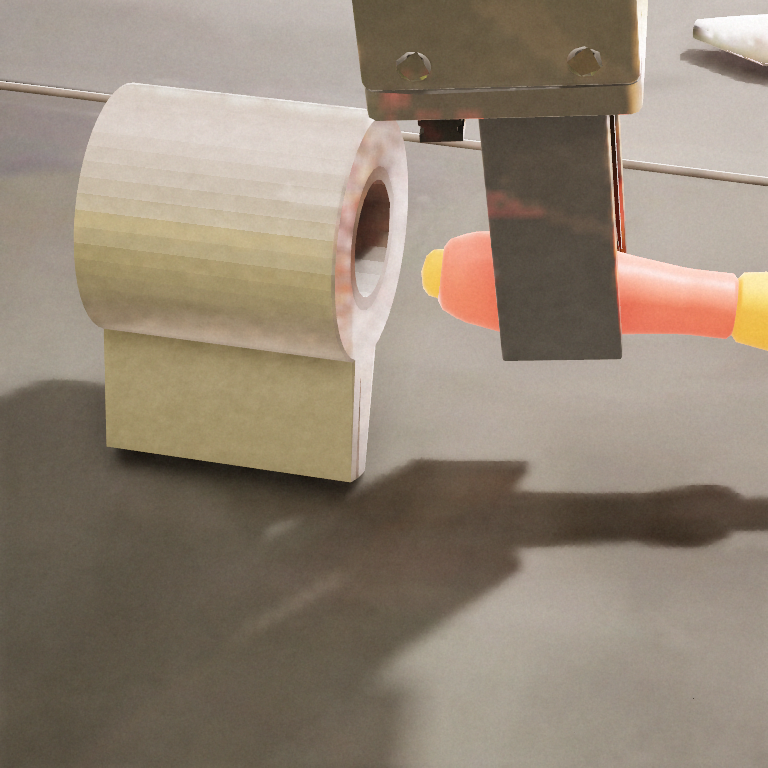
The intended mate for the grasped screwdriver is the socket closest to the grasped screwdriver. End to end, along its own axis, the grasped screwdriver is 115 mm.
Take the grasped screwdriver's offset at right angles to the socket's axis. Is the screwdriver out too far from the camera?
No

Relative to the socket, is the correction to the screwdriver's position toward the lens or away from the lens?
Away from the lens

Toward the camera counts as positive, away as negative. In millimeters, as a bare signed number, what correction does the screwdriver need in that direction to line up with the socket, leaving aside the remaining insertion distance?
-3

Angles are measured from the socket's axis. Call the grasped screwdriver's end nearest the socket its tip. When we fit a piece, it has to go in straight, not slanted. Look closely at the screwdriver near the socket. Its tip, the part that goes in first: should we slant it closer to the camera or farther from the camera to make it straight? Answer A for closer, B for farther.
B

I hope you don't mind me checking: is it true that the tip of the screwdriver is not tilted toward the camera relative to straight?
No

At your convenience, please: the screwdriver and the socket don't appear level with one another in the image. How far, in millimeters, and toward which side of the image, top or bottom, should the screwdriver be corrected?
Toward the top, 6 mm
